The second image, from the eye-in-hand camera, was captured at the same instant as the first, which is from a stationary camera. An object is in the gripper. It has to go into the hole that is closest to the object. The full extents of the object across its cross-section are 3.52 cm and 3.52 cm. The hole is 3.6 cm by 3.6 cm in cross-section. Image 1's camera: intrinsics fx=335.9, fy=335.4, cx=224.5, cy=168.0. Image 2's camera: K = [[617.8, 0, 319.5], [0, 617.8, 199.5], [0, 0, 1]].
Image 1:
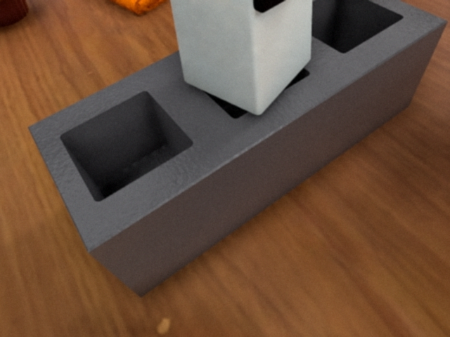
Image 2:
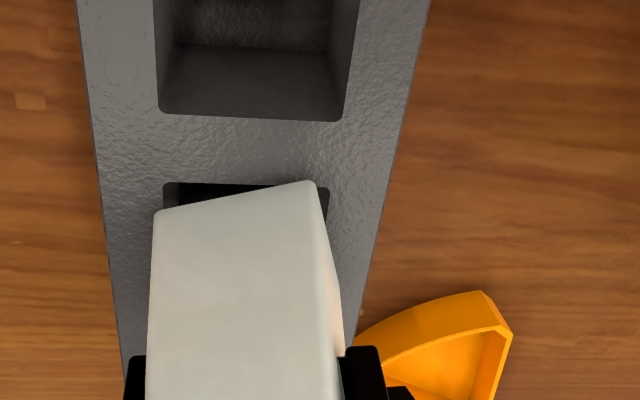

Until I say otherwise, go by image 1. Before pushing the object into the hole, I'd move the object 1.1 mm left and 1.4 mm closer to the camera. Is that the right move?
Not yet. That move goes the wrong way. Roll the object 17° clockwise, as seen from its back end. Shift the object 1.1 mm left and 1.4 mm farther from the camera. Then slide it straight in.
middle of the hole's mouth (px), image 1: (244, 72)
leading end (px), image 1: (247, 71)
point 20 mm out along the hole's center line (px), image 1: (240, 24)
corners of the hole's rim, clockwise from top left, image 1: (181, 70), (252, 33), (312, 73), (234, 120)
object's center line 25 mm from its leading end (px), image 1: (242, 8)
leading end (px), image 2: (252, 250)
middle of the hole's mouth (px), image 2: (245, 246)
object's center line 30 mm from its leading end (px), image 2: (255, 358)
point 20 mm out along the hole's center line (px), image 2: (245, 312)
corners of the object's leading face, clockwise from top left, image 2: (151, 209), (313, 175), (339, 286), (201, 314)
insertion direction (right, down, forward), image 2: [-0.10, -0.62, 0.78]
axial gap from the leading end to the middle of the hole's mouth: 1.4 mm
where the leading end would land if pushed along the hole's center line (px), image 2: (252, 246)
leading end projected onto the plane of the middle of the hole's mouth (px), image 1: (247, 74)
